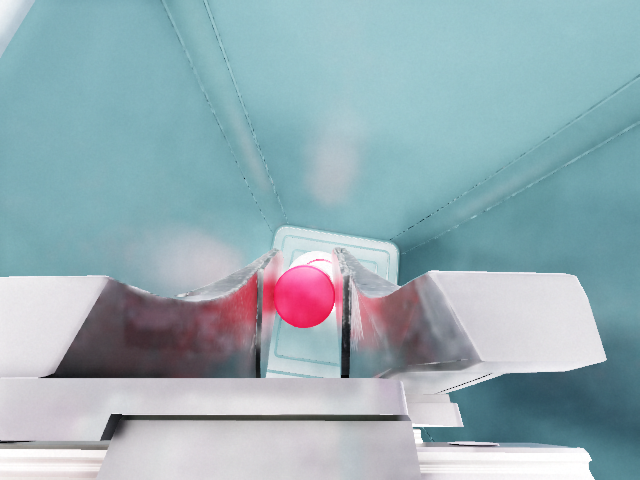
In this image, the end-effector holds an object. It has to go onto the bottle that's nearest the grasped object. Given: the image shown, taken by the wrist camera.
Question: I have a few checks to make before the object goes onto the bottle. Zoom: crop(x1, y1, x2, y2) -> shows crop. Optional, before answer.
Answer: crop(240, 230, 360, 350)
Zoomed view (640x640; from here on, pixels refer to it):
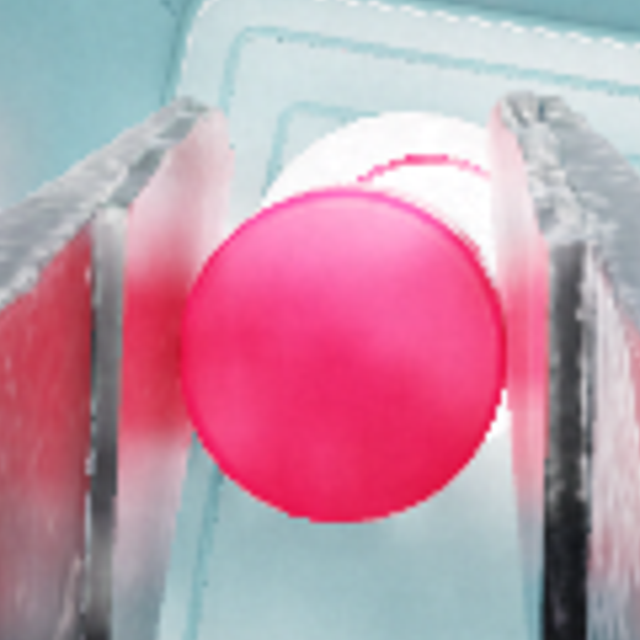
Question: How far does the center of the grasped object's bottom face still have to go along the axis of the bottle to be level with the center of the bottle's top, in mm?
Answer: Unclear from nearly end-on: probably 21 to 40 mm. A side view would help.
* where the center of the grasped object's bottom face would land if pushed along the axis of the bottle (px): (354, 336)
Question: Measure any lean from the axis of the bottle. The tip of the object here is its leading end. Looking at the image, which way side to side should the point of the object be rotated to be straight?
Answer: Left
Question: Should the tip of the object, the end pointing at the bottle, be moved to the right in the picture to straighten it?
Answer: No
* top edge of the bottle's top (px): (433, 164)
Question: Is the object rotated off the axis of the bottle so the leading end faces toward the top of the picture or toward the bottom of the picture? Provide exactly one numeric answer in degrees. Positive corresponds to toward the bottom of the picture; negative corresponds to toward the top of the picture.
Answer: -8
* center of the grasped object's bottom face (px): (353, 335)
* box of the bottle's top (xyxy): [339, 165, 526, 355]
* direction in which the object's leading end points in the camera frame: [0.03, 0.07, 1.00]
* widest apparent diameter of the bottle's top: 192 px
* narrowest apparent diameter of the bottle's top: 187 px
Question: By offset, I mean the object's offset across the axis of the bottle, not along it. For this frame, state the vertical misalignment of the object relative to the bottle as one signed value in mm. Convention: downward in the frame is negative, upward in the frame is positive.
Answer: -10.0 mm
